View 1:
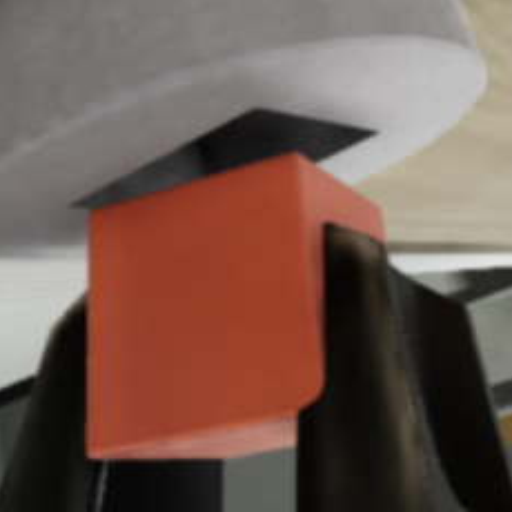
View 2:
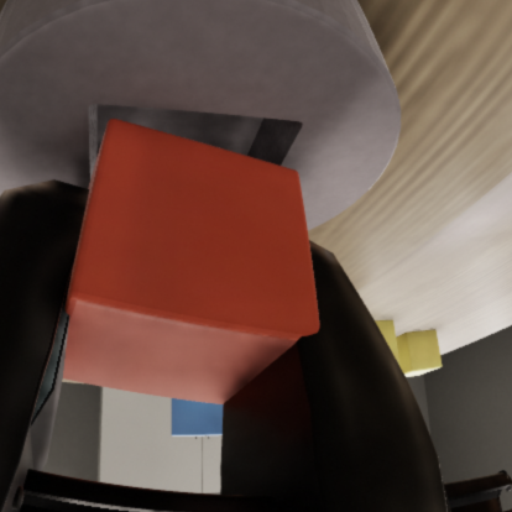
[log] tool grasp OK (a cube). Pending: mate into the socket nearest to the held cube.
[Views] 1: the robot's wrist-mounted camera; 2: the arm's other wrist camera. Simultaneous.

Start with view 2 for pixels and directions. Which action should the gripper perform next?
Tilt the cube's back end 3 degrees right and 10 degrees away from the camera, pivoting on its leading end. Roll it 10 degrees counterclockwise, as seen from its back end. Shift the cube 1.1 mm right and 1.3 mm toward the camera. Then slide it straight in.
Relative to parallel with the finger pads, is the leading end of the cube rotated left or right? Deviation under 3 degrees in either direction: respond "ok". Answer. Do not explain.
ok
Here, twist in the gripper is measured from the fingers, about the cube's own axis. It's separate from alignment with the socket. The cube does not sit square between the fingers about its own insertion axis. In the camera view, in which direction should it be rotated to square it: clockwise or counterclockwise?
Counterclockwise
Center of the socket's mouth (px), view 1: (232, 167)
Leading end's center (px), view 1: (243, 207)
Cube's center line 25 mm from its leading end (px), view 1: (260, 411)
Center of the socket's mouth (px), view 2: (184, 171)
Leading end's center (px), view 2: (177, 203)
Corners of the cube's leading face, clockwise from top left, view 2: (109, 114), (300, 169), (225, 265), (76, 230)
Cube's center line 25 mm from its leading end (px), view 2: (167, 346)
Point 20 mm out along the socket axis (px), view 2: (186, 286)
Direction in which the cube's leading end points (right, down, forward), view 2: [0.07, -0.73, 0.68]
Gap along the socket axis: 5.2 mm
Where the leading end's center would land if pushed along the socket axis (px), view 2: (177, 176)
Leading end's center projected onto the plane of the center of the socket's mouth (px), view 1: (233, 170)
